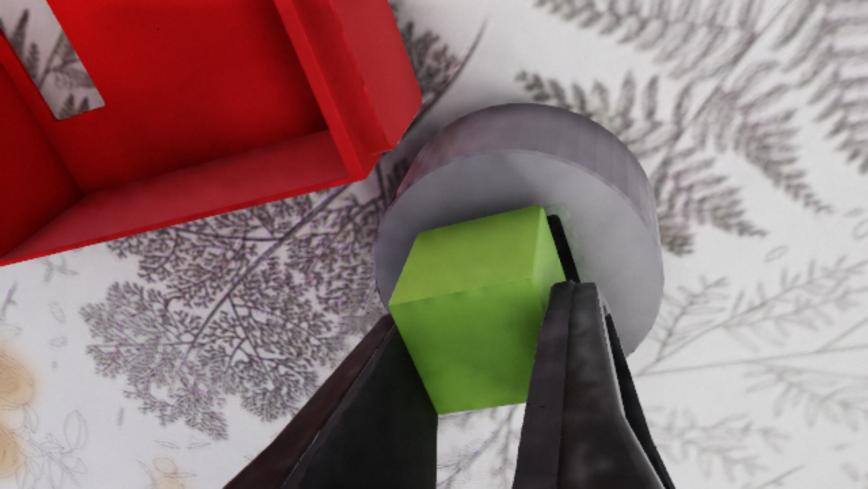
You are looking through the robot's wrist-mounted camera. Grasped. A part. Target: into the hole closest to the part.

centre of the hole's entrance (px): (512, 284)
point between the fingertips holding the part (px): (473, 294)
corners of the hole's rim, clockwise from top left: (428, 242), (558, 213), (594, 325), (472, 345)
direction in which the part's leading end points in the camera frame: [0.19, -0.51, 0.84]
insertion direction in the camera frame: [0.21, -0.52, 0.83]

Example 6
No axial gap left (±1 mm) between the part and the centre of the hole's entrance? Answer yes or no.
yes
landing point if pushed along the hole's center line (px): (498, 269)

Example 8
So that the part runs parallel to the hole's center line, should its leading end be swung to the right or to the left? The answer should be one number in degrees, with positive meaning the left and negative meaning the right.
-1

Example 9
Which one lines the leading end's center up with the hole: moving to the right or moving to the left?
right

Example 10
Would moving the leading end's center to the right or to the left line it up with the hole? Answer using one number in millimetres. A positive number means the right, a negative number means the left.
+3.3

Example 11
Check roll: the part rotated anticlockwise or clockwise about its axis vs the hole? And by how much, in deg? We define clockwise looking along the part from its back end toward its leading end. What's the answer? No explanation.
1° clockwise

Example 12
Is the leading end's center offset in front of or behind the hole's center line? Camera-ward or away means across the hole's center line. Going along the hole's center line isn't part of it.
in front

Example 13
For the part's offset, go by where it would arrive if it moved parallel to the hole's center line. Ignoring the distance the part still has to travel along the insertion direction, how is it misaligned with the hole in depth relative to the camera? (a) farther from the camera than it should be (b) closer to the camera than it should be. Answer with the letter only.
b
